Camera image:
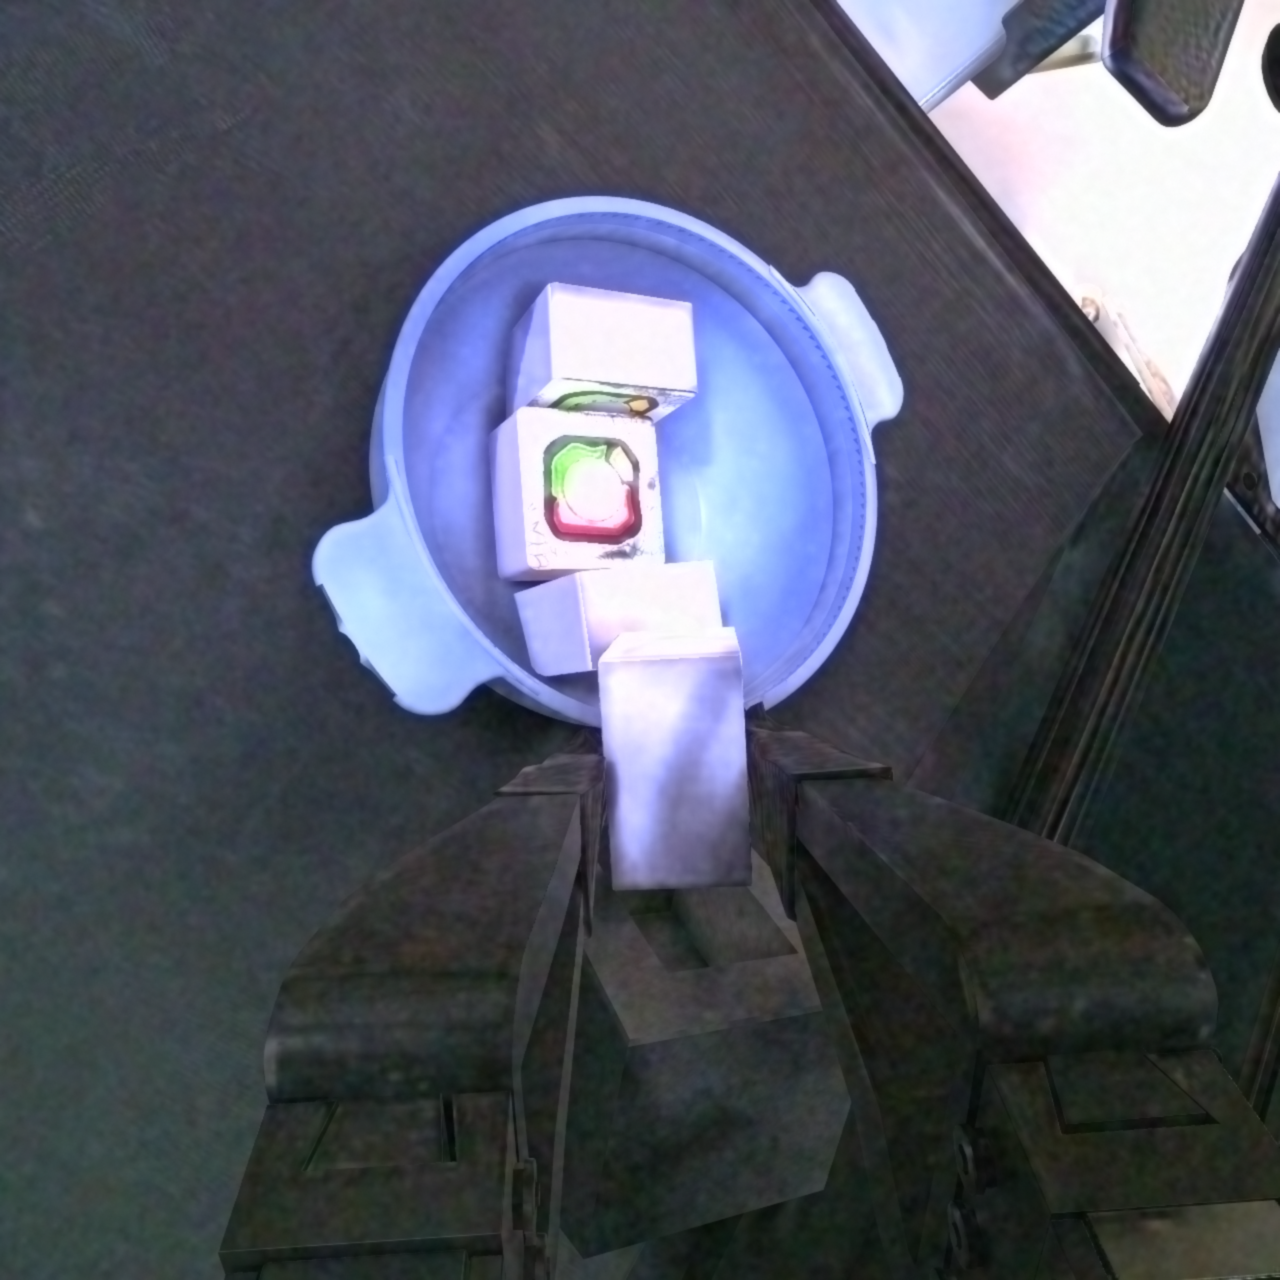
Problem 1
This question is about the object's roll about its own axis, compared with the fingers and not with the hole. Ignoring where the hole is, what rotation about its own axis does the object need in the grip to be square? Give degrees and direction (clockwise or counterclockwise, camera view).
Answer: 6° counterclockwise
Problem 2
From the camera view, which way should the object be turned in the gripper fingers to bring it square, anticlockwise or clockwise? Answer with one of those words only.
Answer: anticlockwise
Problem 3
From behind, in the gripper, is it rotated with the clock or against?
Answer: with
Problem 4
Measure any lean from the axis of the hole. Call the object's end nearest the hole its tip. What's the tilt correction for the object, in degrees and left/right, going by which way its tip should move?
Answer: 15° left
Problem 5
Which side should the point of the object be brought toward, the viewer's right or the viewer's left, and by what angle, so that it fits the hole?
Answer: The viewer's left, 15°
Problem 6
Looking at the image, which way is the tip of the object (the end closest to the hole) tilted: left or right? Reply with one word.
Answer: right
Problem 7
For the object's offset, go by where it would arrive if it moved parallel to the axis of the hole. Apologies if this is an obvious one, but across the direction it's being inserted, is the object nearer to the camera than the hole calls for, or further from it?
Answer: further
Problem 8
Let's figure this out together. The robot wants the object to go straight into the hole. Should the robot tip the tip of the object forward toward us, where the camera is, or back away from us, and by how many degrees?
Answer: Back away from us, 10 degrees.
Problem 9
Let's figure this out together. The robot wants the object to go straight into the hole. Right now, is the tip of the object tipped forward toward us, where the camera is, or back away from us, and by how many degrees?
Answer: Forward toward us, 10 degrees.
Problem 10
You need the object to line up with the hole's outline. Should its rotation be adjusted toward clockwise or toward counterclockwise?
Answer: It should be adjusted toward counterclockwise.
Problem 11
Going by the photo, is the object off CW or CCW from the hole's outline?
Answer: It's off 28° CW.
